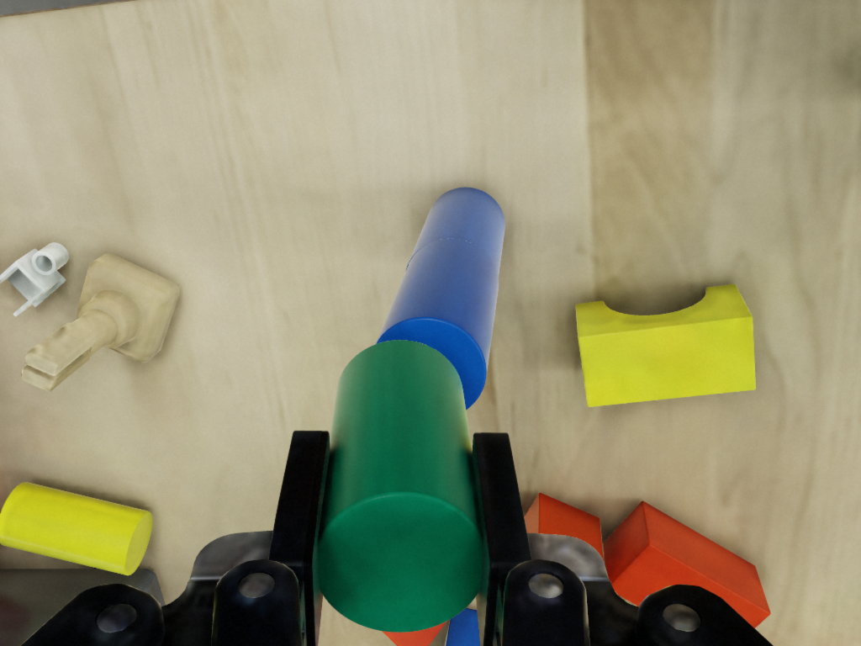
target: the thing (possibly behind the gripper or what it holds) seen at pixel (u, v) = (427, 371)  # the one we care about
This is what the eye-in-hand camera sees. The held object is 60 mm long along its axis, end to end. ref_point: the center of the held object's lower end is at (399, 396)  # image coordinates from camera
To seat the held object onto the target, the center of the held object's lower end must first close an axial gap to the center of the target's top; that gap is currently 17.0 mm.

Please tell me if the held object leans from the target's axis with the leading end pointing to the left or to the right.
left

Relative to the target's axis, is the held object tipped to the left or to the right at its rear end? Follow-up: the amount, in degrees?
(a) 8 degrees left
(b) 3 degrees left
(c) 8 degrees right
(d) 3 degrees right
c

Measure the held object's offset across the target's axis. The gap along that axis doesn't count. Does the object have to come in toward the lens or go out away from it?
out

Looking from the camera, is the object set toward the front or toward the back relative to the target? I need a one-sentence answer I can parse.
It is set toward the front.

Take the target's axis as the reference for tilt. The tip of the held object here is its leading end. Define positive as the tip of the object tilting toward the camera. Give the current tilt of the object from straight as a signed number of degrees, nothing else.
-4

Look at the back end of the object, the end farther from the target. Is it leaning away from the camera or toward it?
Toward it

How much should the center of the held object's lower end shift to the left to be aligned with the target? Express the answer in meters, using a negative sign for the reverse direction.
-0.005

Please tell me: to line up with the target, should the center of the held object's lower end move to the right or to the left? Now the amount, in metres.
right, 0.005 m
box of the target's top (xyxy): [370, 318, 485, 421]
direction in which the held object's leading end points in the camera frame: [-0.04, -0.40, 0.92]
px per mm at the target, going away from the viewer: 3.5
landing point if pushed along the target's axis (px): (410, 362)
